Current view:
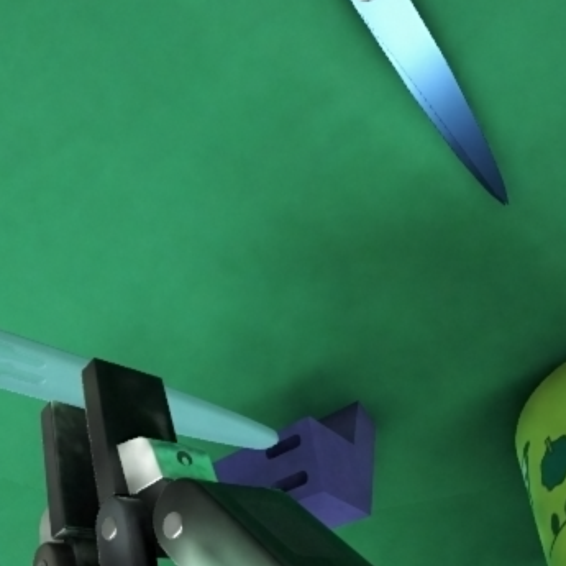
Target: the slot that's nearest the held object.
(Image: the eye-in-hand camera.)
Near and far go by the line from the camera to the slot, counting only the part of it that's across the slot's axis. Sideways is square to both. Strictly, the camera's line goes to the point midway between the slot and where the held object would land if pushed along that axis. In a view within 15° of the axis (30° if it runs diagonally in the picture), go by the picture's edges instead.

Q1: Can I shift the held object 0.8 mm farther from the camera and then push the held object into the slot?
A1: Not yet. That move goes the wrong way. Swing the held object's rear end 9° up in the image, pivoting on its leading end. Roll it 3° clockwise, as seen from its rear end. Move the held object 0.8 mm closer to the camera. Then push it straight in.
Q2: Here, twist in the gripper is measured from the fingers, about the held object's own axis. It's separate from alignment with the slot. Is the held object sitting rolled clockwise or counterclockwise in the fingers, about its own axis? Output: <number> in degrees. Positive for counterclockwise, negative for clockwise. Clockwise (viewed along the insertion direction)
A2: 0
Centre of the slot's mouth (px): (282, 446)
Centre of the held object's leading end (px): (274, 442)
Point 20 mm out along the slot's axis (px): (246, 426)
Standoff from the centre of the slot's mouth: 4.0 mm
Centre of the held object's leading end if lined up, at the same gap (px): (276, 443)
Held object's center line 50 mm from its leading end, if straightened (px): (170, 384)
